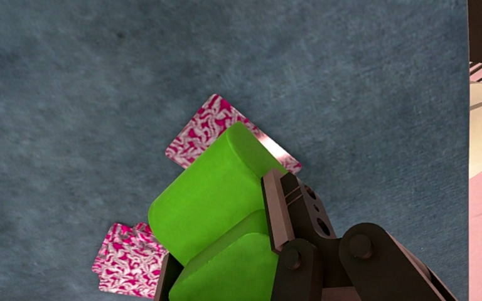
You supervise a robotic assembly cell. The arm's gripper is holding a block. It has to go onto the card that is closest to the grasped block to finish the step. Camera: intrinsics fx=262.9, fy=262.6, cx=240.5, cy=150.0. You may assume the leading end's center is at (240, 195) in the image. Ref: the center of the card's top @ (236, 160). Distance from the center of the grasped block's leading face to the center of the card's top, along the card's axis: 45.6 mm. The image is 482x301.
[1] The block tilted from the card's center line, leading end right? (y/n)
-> Yes
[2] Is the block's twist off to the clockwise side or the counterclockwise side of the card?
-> clockwise
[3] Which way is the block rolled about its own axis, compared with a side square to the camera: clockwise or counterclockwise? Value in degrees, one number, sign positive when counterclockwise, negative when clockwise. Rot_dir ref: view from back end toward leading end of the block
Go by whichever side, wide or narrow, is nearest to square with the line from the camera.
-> -19
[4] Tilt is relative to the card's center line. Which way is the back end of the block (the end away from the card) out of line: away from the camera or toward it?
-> Toward it
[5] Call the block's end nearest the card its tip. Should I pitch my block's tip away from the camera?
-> No.
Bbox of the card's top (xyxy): [162, 91, 304, 215]
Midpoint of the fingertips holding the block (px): (229, 226)
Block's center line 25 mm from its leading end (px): (228, 218)
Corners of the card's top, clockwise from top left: (214, 91), (304, 166), (253, 215), (162, 153)
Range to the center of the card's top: 19.2 cm
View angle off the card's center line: 27°
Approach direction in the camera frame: [-0.10, -0.41, 0.91]
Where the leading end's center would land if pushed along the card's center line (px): (234, 159)
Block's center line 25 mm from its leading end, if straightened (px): (245, 224)
